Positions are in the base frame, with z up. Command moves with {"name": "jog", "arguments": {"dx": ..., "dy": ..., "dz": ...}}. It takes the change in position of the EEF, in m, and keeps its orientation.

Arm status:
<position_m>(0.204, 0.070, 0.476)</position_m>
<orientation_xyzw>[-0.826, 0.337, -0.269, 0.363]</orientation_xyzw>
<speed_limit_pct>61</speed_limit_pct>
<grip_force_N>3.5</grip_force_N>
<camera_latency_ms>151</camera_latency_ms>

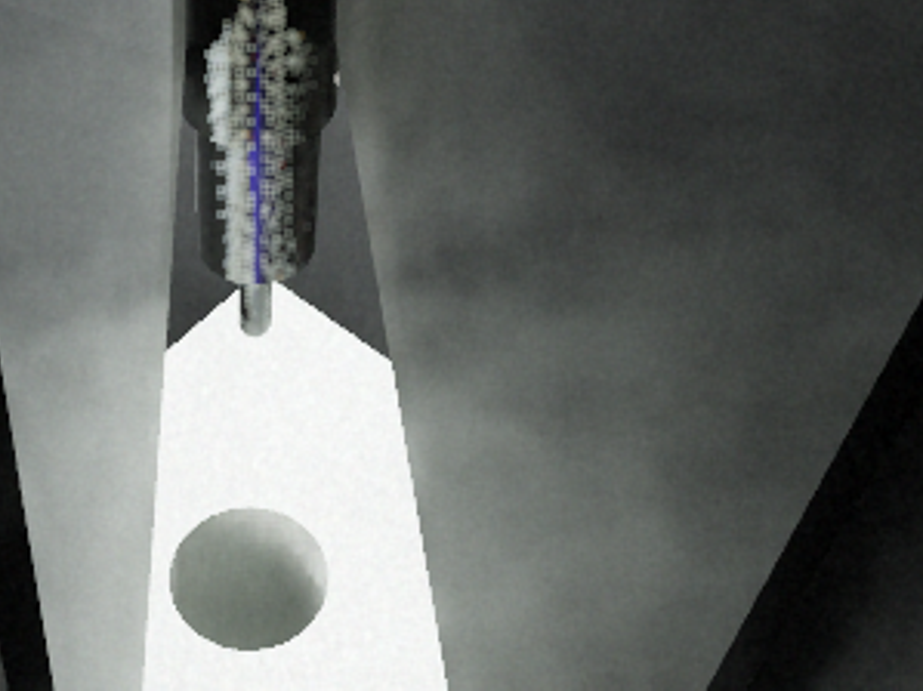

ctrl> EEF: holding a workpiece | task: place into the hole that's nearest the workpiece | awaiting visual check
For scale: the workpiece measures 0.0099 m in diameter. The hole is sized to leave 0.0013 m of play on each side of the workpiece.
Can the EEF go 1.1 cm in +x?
{"name": "jog", "arguments": {"dx": 0.011, "dy": 0.000, "dz": 0.000}}
